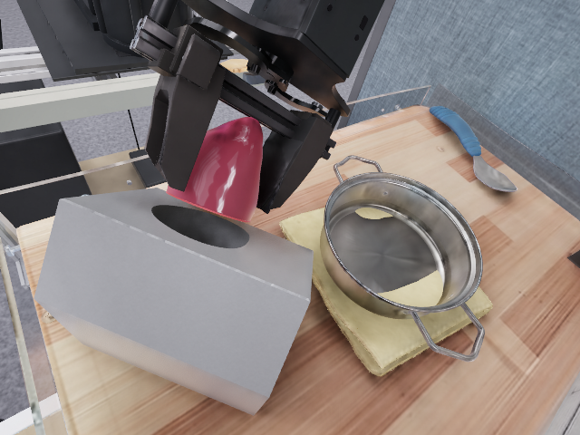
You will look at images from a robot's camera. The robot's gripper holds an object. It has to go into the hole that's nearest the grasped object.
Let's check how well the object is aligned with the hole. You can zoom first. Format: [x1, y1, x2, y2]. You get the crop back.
[90, 70, 310, 290]
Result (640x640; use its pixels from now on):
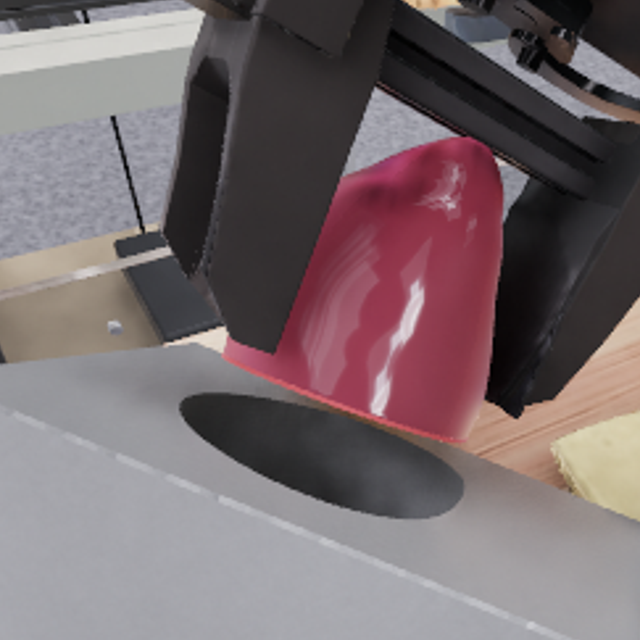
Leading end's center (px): [354, 402]
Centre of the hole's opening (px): [334, 452]
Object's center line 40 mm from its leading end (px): [440, 165]
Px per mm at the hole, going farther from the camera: 1.9
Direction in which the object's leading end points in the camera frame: [-0.34, 0.94, 0.02]
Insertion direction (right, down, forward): [-0.36, 0.92, 0.17]
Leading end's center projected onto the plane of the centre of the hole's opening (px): [342, 435]
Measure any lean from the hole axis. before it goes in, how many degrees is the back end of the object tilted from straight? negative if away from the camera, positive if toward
-9°
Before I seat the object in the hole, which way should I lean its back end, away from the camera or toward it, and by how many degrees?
Toward the camera, by 9 degrees.
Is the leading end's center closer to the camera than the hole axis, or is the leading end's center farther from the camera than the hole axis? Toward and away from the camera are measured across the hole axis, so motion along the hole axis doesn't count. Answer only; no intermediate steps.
Farther
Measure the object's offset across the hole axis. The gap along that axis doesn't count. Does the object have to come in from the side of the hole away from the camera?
Yes
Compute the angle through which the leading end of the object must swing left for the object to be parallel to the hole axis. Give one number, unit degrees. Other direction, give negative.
-1
